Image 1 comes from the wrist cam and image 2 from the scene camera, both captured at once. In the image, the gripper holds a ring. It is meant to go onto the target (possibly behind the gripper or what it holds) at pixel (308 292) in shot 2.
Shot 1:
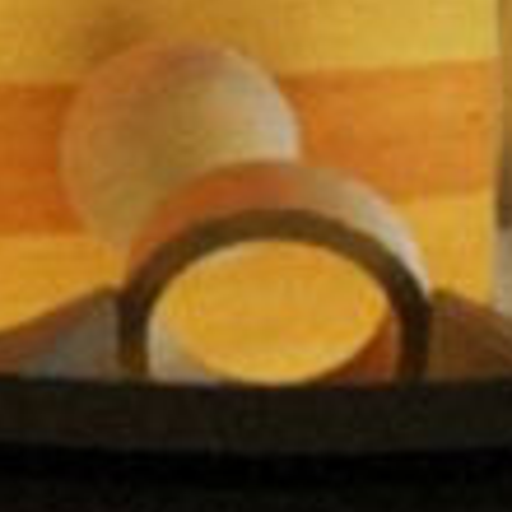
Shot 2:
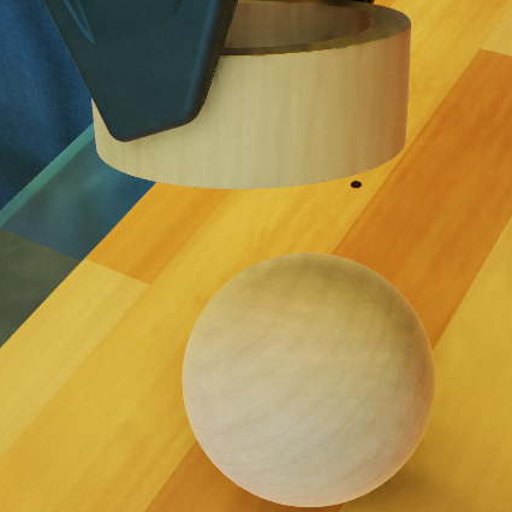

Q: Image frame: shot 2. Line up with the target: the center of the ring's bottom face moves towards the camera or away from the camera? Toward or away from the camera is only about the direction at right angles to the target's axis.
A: towards
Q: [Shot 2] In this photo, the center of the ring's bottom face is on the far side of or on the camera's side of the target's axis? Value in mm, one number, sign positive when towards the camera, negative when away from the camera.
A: -4.1
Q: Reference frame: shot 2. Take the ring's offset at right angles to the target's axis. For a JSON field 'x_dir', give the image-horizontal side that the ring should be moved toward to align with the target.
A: right
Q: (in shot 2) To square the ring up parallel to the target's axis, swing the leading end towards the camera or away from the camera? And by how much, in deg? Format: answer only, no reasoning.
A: away, 22°
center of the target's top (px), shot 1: (215, 185)
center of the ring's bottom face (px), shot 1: (273, 289)
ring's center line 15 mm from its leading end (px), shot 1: (273, 346)
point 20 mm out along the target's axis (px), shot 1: (257, 220)
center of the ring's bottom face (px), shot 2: (249, 138)
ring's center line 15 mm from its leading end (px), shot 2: (247, 25)
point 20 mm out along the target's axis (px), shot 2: (308, 191)
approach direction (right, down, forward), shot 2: [0.08, 0.70, 0.71]
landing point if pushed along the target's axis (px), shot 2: (256, 274)
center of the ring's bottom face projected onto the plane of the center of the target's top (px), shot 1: (216, 236)
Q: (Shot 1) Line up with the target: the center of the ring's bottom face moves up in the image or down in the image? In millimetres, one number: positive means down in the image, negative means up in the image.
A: -8.7
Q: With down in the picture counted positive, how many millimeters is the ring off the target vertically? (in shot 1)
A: 8.7 mm
